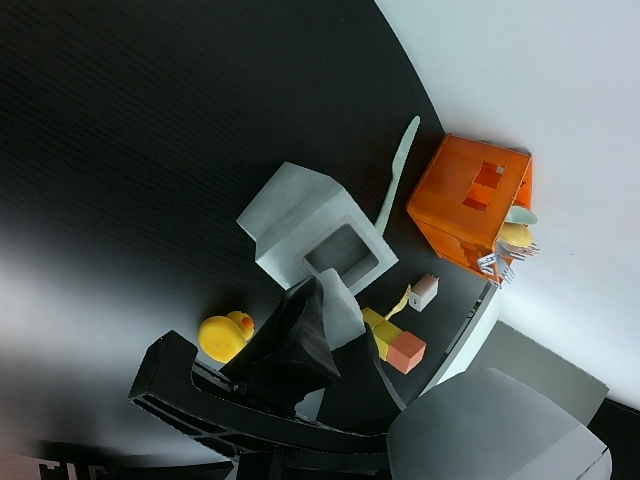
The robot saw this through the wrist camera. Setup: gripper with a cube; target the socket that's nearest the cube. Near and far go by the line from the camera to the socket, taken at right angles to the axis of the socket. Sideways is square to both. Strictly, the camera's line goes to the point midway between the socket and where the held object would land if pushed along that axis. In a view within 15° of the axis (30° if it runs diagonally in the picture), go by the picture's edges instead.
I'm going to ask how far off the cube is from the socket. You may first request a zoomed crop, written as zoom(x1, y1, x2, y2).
zoom(230, 190, 420, 380)
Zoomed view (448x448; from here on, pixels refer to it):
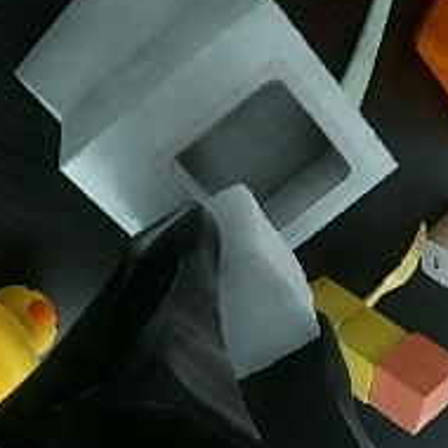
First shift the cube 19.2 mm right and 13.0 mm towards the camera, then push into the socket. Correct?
No. Swing the cube's back end 4° right, pivoting on its leading end. Roll it 7° counterclockwise, as seen from its back end. Then make that move, and slide it straight in.
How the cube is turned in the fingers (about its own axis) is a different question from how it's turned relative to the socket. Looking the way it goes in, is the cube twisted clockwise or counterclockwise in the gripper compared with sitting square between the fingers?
It's twisted clockwise in the gripper.
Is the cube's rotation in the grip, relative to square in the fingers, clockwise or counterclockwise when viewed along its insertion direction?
Clockwise
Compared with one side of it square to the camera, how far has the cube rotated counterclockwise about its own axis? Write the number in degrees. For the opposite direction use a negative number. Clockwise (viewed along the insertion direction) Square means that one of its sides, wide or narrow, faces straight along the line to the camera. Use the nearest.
21
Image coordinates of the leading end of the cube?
(217, 254)
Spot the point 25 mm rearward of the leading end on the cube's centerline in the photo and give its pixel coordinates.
(231, 319)
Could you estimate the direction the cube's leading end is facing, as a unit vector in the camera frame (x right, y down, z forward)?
[-0.12, -0.42, 0.90]
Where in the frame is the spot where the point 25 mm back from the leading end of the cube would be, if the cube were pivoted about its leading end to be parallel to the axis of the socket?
(238, 315)
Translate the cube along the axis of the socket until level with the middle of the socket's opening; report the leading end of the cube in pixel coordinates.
(211, 237)
